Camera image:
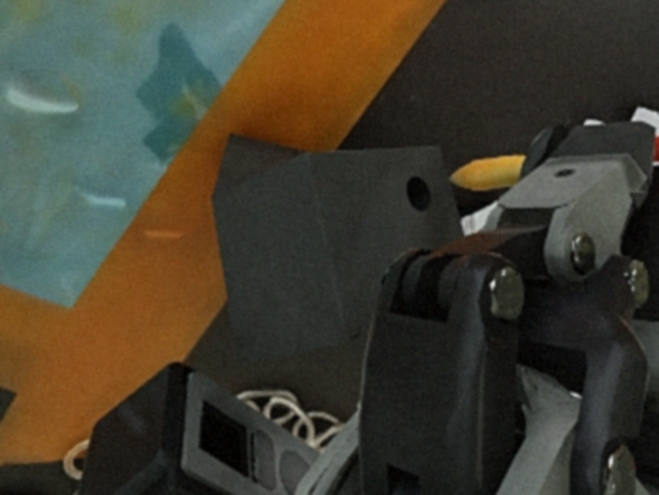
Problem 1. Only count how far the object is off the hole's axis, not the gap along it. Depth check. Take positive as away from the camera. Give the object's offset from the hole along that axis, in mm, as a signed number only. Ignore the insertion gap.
+9.9

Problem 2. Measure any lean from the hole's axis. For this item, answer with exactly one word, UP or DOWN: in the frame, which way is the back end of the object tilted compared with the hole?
DOWN

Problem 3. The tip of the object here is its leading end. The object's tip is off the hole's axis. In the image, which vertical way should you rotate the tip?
Down

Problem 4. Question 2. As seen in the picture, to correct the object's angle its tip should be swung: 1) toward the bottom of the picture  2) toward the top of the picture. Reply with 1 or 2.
1
